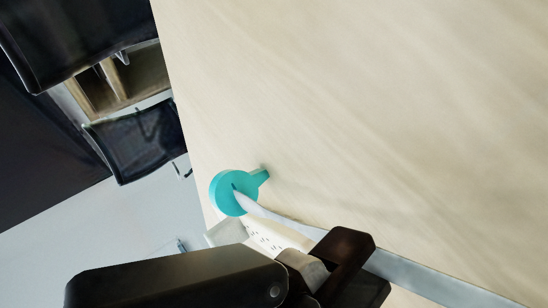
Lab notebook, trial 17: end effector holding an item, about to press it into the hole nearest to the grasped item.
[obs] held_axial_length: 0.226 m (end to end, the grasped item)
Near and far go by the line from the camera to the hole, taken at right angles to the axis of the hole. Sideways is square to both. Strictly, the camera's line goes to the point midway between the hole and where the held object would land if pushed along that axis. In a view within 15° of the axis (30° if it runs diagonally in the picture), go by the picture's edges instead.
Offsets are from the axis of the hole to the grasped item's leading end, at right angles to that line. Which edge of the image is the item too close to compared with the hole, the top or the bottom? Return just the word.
bottom
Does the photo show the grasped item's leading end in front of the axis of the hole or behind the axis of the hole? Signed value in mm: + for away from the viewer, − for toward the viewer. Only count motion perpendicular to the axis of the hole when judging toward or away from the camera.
0
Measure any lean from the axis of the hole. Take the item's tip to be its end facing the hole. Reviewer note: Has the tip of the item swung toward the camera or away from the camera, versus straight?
The tip has swung 4° toward the camera.
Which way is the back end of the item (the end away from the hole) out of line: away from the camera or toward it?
Away from the camera
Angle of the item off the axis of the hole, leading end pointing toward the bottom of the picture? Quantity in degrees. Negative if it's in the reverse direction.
-1
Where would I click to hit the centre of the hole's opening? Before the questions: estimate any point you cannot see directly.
(237, 193)
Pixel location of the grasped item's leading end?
(236, 198)
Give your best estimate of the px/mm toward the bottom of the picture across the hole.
1.1
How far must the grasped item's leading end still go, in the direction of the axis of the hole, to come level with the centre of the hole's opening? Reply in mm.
Hard to tell at this size: roughly 0 to 7 mm. A closer look would help.
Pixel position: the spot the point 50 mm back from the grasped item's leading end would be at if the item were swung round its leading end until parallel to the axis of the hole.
(258, 207)
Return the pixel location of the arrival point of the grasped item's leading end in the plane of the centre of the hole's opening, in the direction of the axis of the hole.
(235, 198)
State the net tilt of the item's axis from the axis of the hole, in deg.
4°
